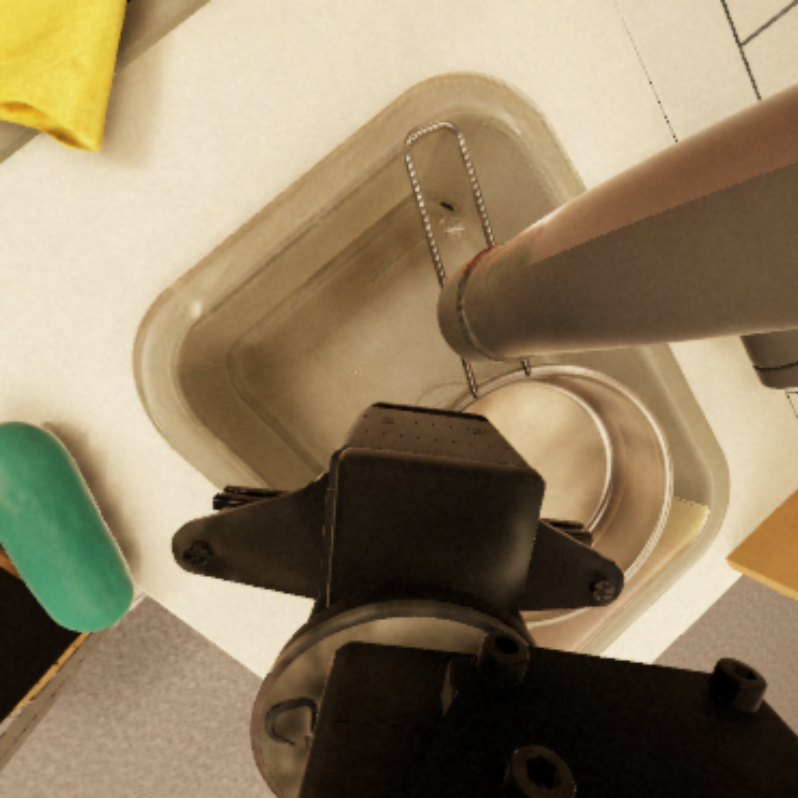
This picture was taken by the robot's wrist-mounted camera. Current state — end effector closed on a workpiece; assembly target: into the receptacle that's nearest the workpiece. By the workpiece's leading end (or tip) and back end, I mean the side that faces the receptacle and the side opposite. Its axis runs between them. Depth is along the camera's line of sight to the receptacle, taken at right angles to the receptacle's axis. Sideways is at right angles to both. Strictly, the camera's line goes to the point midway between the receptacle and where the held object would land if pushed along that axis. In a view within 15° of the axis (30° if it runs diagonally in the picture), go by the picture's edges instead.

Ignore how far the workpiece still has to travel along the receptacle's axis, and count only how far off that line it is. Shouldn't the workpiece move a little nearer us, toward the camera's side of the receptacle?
Yes
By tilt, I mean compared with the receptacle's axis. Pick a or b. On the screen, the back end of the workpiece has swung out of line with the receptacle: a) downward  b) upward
a
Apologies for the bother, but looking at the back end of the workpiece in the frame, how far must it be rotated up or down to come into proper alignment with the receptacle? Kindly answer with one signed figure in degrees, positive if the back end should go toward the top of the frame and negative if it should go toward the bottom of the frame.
+8.4°
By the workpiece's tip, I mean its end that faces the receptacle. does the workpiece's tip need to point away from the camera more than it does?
no
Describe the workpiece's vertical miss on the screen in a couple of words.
Too far down
